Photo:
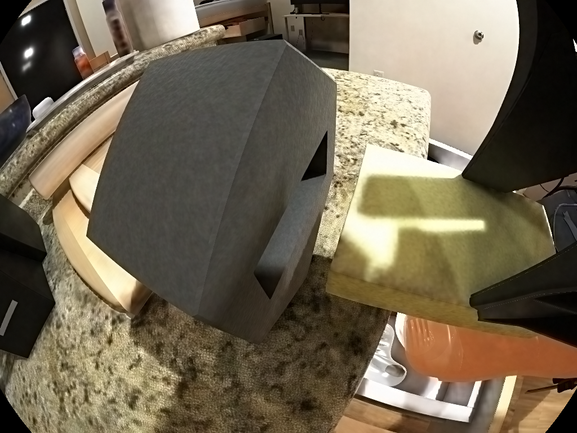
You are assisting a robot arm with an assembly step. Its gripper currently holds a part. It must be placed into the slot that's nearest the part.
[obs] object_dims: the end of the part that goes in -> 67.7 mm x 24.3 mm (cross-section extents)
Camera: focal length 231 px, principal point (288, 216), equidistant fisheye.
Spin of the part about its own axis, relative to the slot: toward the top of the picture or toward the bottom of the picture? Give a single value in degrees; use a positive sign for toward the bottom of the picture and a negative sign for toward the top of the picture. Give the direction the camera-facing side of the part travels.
0
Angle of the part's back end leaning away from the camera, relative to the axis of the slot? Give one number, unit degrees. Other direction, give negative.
+1
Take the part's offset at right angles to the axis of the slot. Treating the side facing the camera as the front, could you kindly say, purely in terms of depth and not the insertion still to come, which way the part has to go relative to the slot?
Toward the front
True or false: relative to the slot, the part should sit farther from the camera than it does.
False
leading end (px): (349, 210)
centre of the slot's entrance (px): (301, 207)
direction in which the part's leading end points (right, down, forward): [-0.92, -0.26, 0.29]
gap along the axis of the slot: 18.2 mm
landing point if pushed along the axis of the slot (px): (309, 199)
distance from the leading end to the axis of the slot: 9.8 mm
